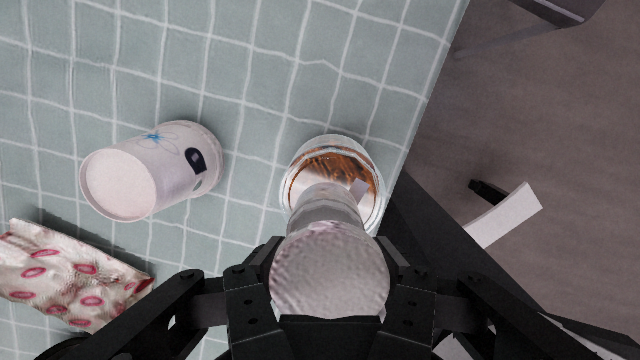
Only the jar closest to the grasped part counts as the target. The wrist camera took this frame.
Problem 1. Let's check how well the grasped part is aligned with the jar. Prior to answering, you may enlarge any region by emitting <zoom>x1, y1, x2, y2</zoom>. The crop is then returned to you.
<zoom>220, 140, 440, 360</zoom>
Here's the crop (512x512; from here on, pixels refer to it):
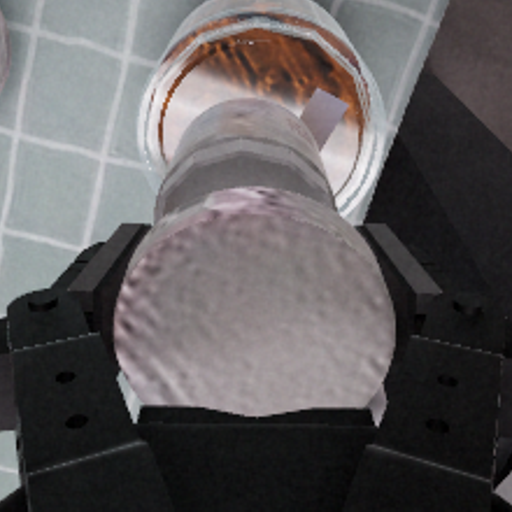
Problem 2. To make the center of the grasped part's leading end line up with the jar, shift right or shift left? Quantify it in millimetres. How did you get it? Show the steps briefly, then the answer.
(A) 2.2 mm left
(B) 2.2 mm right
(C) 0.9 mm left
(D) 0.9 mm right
Leading end at (253, 305), jar at (244, 237)
Gap along the axis ≈ 32.0 mm
Pushed straight on, it lands at (253, 228)
Its miss has a component of 8.6 px right
Scale that way ≈ 3.89 px/mm
Offset = 8.6 / 3.89 = 2.2 mm
Answer: A
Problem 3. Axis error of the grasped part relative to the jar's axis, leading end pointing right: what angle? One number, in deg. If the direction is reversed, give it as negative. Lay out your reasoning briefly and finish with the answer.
Leading end at (253, 305)
10 mm back along its center line: (253, 337)
If it were straight, that would be at (253, 338)
The difference has a component of 0.5 px right
At about 5.19 px/mm, that's 0.5 / 5.19 = 0.1 mm
Its rear end leans asin(0.1 / 10) = 1° that way, so its leading end points left
Answer: -1
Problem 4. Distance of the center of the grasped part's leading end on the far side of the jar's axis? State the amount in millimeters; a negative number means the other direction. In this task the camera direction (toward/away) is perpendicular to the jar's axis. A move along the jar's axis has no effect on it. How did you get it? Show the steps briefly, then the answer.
Leading end at (253, 305), jar at (244, 237)
Gap along the axis ≈ 32.0 mm
Pushed straight on, it lands at (253, 228)
Its miss has a component of 9.9 px toward the camera
Scale that way ≈ 3.45 px/mm
Offset = 9.9 / 3.45 = 2.9 mm
Answer: -2.9
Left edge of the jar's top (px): (150, 235)
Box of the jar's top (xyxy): [153, 151, 338, 316]
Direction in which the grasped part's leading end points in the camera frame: [0.03, -0.29, 0.96]
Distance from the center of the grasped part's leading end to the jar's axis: 3.6 mm
